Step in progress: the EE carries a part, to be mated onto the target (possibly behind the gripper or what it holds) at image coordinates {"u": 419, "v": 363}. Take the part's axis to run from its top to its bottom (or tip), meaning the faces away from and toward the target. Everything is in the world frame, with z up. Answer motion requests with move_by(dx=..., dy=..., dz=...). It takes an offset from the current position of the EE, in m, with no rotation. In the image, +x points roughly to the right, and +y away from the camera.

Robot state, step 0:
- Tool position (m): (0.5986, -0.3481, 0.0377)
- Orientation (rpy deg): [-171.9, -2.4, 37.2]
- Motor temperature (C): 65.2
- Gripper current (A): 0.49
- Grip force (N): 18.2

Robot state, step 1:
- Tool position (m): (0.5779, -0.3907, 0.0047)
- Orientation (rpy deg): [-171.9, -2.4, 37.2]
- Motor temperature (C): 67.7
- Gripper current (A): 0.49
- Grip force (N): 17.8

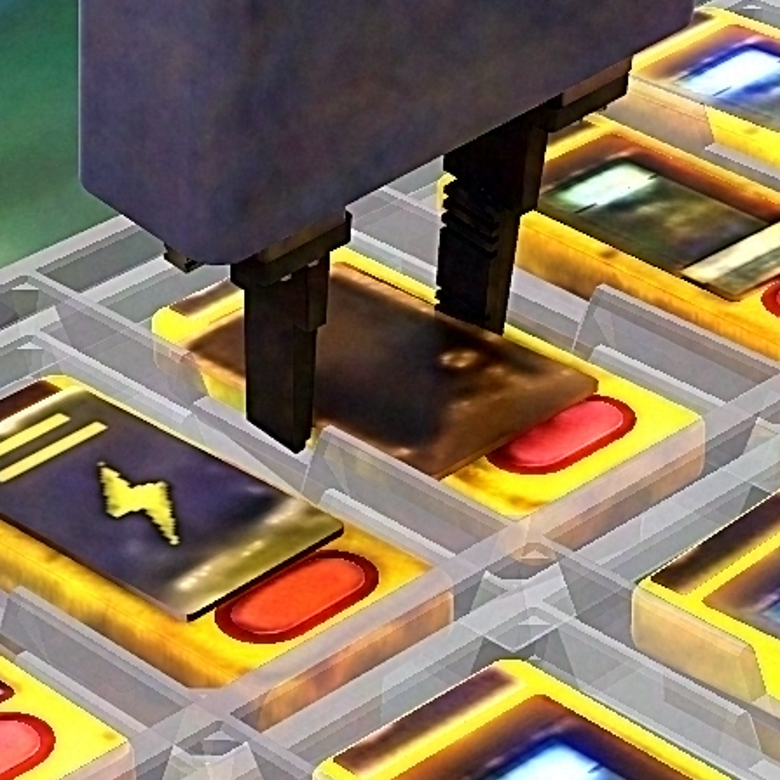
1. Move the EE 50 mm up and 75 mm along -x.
move_by(dx=-0.0750, dy=0.0000, dz=0.0500)
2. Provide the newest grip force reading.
17.8 N
